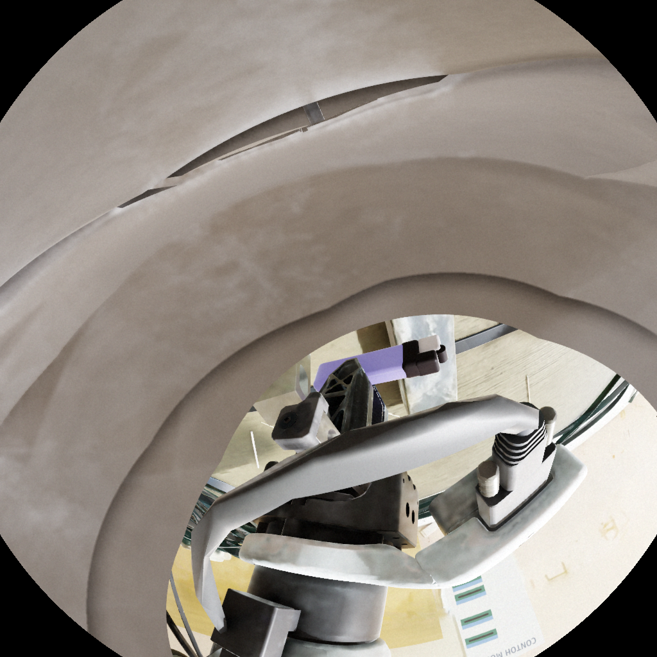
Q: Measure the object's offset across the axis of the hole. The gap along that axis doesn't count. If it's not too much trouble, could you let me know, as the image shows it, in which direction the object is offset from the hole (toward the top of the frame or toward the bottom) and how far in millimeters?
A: Toward the bottom of the frame, 1.8 mm
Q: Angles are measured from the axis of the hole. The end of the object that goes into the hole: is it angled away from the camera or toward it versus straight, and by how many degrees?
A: Away from the camera, 16°
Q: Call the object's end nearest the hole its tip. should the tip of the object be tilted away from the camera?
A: no
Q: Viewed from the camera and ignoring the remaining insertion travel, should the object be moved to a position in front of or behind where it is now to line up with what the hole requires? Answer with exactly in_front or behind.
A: in_front
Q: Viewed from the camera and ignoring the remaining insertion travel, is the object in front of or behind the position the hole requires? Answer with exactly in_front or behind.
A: behind
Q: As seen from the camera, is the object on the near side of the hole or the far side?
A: far
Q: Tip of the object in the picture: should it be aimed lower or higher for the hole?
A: lower
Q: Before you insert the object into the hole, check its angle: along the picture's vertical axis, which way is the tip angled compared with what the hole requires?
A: Up
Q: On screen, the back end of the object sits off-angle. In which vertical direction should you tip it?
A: Up
